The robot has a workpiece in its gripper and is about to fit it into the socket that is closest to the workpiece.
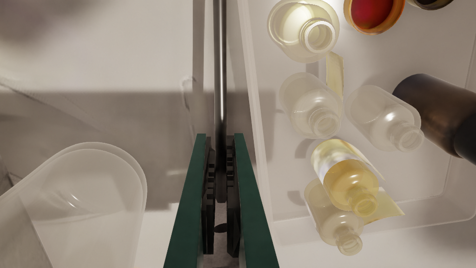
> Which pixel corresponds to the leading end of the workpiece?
x=221, y=202

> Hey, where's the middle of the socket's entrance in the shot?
x=223, y=227

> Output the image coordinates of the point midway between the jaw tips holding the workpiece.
x=220, y=157

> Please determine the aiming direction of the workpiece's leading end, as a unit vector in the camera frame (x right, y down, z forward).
[-0.01, 0.96, 0.29]

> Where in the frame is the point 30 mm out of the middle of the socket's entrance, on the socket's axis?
x=213, y=175

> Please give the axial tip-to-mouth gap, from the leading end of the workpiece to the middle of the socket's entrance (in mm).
9.0 mm

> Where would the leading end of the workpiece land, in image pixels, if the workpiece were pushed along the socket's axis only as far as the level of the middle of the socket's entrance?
x=224, y=216

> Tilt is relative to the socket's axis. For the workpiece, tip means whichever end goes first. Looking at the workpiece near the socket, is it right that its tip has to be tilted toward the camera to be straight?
No

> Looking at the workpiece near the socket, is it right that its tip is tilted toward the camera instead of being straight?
Yes

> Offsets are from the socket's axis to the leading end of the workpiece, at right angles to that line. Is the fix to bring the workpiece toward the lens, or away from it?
Toward the lens, 7.6 mm.

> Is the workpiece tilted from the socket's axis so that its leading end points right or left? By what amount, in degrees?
Left, 9°

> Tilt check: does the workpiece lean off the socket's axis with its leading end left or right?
Left
